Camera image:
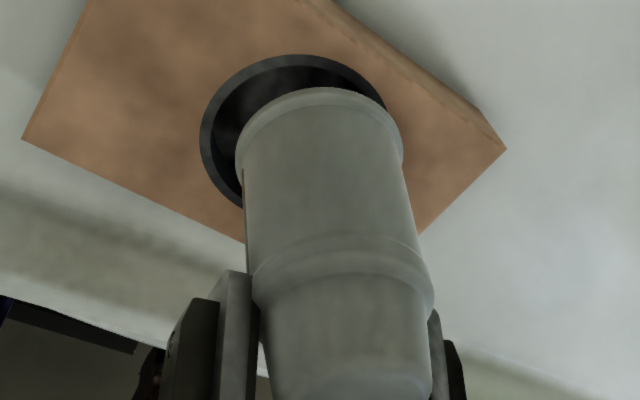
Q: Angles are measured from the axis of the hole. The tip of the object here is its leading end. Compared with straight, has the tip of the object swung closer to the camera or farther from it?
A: closer
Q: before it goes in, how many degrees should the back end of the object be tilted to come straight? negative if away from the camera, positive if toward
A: +8°
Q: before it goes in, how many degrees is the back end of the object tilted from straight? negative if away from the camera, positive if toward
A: -8°
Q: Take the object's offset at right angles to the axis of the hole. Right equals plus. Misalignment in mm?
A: 5.7 mm
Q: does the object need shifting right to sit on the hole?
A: no
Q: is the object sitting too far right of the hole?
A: yes
